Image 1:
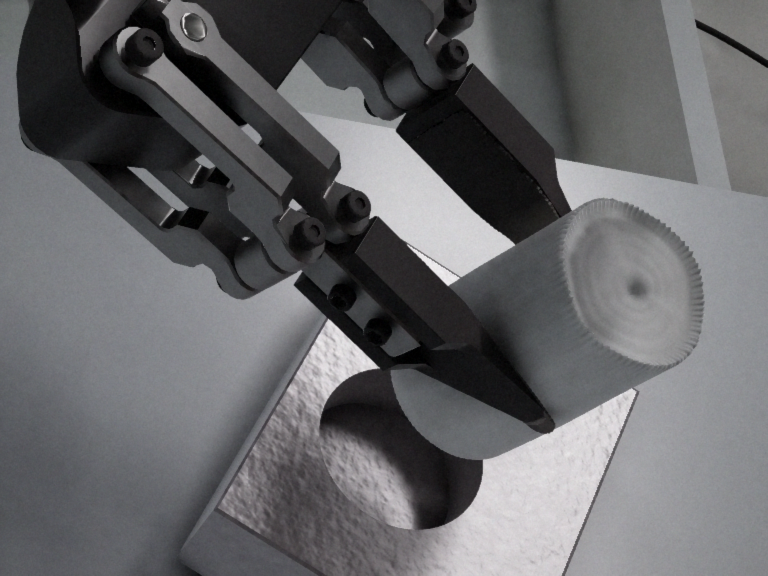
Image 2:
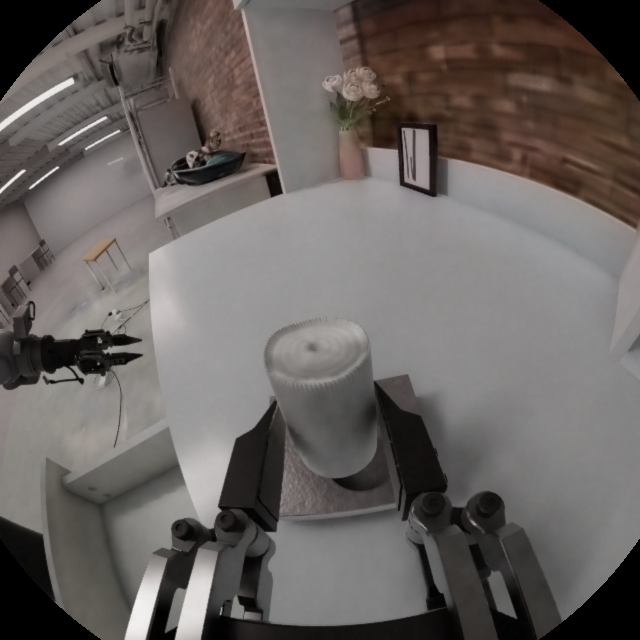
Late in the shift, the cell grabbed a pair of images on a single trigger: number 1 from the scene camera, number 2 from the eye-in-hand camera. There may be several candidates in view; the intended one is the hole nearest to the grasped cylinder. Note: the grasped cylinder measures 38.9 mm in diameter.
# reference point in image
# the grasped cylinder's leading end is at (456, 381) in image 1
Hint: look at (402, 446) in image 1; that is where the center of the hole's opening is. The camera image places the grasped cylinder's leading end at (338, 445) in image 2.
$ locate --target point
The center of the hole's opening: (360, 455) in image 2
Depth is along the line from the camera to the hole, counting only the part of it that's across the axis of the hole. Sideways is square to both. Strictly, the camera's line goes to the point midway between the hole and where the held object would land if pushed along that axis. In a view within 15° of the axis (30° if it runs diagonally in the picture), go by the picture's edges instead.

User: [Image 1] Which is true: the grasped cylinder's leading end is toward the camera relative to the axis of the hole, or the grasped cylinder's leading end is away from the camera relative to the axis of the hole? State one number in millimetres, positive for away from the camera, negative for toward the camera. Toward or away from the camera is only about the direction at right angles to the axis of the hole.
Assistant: 10.4

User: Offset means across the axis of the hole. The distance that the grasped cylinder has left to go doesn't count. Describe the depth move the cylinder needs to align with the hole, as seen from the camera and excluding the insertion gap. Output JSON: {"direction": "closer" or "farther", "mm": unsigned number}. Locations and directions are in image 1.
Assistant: {"direction": "closer", "mm": 10.4}

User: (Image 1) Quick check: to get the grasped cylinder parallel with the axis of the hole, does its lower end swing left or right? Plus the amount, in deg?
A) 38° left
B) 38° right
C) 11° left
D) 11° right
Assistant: D
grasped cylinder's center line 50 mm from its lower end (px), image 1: (595, 303)
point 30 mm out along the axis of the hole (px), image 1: (455, 391)
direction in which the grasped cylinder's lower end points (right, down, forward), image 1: [-0.54, 0.36, 0.76]
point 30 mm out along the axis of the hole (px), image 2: (359, 435)
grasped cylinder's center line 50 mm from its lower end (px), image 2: (320, 373)
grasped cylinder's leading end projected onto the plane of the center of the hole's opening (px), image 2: (341, 456)
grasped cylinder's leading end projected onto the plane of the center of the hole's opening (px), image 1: (423, 416)

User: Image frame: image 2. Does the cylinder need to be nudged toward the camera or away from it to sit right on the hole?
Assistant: Toward it

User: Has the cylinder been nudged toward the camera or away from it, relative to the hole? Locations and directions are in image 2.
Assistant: Away from it
